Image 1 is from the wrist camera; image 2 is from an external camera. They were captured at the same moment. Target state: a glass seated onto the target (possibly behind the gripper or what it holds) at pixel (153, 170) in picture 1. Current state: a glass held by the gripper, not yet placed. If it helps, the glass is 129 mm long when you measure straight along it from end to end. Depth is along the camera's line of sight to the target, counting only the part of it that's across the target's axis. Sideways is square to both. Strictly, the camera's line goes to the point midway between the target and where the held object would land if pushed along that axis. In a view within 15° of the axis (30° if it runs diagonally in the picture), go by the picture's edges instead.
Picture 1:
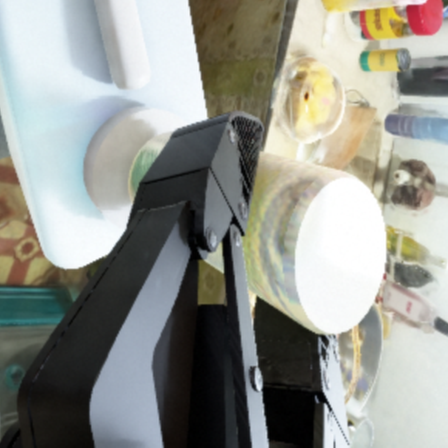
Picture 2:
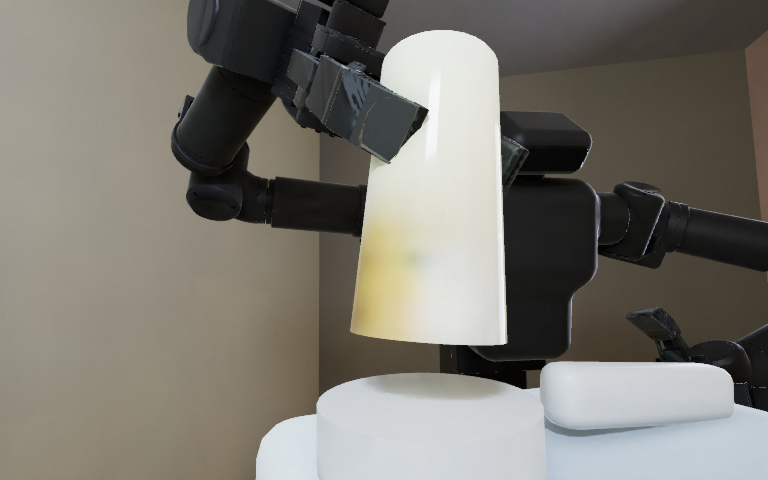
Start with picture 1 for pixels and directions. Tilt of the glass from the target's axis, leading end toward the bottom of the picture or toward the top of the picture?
Down
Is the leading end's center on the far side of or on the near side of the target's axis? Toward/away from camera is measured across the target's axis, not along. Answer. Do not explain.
Far side
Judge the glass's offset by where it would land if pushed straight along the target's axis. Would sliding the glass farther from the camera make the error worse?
Yes
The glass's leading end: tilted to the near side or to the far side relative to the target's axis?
Far side
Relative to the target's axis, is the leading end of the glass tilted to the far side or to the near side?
Far side
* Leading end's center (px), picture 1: (172, 178)
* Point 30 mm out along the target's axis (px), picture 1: (172, 181)
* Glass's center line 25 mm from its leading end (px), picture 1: (191, 186)
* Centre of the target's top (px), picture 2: (427, 394)
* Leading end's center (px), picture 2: (427, 335)
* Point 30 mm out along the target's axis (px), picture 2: (425, 324)
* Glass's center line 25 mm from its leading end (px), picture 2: (429, 278)
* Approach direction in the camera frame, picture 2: [0.01, 1.00, -0.09]
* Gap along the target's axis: 25.7 mm
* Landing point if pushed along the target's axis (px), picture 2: (428, 395)
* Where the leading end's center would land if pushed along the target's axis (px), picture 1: (155, 169)
